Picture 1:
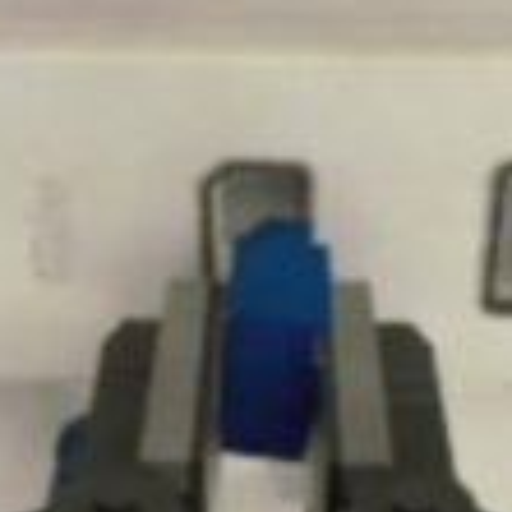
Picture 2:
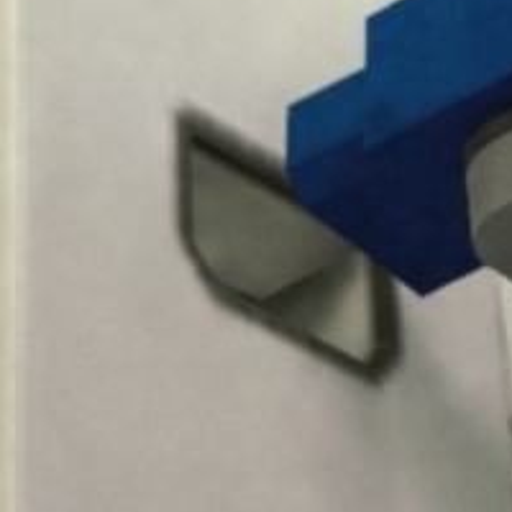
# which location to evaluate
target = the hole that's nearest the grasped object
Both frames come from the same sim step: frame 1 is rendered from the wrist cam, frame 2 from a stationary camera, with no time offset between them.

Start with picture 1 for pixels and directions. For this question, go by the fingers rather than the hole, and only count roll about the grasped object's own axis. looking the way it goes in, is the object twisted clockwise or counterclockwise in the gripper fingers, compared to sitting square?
clockwise

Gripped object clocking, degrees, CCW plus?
-8°

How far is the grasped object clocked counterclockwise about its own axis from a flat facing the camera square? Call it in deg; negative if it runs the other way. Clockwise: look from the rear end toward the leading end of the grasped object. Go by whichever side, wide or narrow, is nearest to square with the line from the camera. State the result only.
-6

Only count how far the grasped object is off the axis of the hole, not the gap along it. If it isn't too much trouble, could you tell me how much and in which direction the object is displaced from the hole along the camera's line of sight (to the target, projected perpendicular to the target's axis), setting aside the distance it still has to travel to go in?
2.1 mm away from the camera

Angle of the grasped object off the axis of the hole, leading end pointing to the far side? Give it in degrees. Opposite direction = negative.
-1

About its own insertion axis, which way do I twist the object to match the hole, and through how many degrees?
Counterclockwise, through 8 degrees.

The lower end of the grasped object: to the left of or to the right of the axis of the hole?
right

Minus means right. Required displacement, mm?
2.5 mm
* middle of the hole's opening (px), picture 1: x=255, y=238
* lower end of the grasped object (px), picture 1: x=272, y=271
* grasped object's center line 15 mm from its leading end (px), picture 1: x=270, y=336
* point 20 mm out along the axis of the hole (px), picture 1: x=251, y=321
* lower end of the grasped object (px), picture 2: x=364, y=210
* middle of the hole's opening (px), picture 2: x=292, y=255
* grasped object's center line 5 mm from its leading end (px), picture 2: x=420, y=181
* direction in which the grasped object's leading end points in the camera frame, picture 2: [-0.81, 0.40, 0.44]
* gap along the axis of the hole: 4.8 mm
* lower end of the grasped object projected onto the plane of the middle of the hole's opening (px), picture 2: x=311, y=238
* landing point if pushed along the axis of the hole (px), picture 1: x=273, y=252
